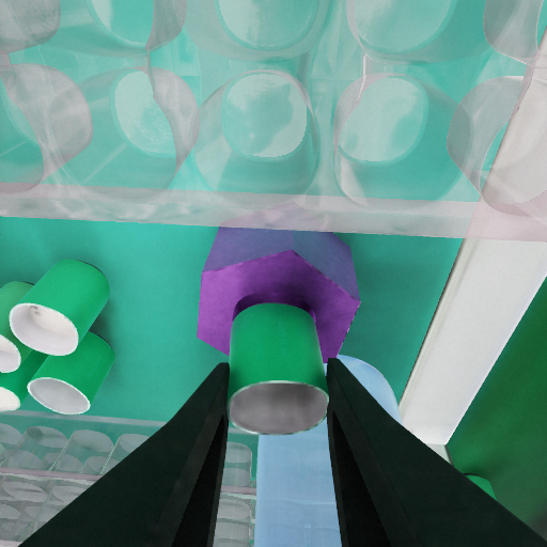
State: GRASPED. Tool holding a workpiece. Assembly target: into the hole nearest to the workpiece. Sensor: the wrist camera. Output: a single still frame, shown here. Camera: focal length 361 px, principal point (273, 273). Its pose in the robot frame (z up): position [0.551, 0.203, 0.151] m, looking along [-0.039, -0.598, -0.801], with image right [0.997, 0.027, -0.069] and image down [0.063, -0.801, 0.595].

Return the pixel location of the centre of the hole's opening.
(273, 321)
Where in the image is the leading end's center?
(272, 323)
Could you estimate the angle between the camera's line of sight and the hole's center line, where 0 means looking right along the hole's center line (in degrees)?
44
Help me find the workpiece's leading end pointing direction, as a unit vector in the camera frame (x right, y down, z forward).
[-0.05, -0.61, 0.79]
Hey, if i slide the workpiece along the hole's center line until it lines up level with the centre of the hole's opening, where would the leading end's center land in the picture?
(273, 318)
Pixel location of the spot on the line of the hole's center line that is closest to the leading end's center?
(273, 327)
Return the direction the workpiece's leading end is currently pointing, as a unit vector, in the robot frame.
[-0.12, 0.01, -0.99]
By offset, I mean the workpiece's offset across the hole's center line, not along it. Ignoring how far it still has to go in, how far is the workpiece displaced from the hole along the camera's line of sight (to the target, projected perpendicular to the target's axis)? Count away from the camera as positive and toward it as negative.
-1.6 mm
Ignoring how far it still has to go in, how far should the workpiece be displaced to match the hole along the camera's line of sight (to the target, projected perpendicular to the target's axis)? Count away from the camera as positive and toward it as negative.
+1.6 mm
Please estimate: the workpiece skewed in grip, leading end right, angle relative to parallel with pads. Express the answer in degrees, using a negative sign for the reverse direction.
-4
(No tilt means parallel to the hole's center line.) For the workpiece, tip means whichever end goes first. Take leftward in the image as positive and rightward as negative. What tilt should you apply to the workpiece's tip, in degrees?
-7°
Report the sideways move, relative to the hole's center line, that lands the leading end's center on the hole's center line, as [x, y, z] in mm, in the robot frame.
[0.2, -1.6, 0.0]
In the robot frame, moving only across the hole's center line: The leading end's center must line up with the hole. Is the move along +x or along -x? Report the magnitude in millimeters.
0.2 mm +x
